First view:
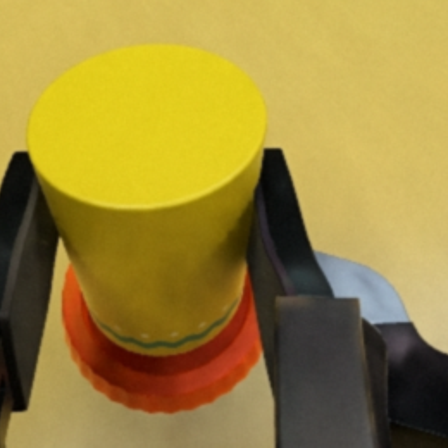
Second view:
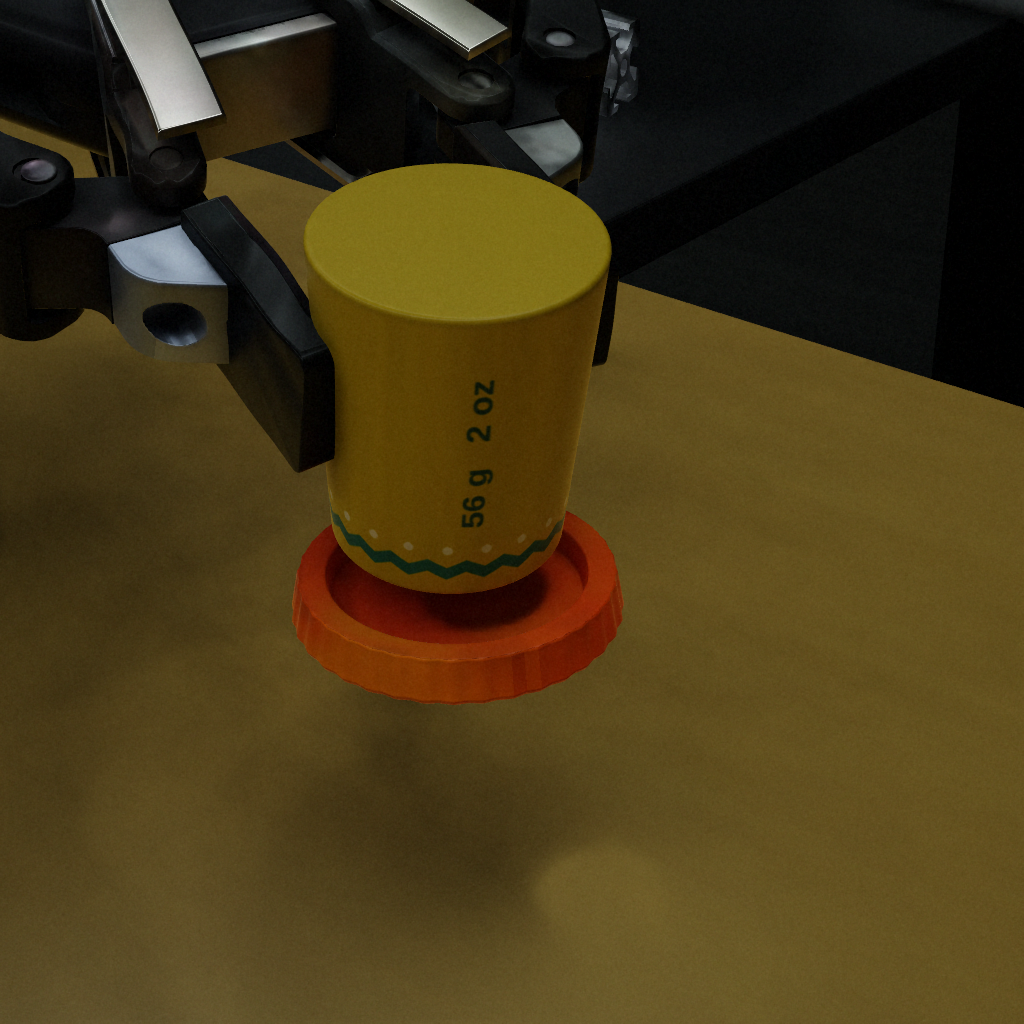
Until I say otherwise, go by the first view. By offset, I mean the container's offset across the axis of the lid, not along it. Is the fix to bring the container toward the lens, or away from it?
Away from the lens, 2.6 mm.

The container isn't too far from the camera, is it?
No, it isn't.

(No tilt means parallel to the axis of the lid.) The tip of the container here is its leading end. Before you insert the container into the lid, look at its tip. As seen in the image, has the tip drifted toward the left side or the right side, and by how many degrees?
The left side, 1.6 degrees

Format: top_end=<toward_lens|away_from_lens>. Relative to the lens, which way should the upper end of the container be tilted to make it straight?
top_end=toward_lens

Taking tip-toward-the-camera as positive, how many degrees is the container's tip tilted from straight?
7.2 degrees

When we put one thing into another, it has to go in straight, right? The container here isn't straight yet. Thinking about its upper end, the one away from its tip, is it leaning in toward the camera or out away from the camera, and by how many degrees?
Out away from the camera, 7.2 degrees.
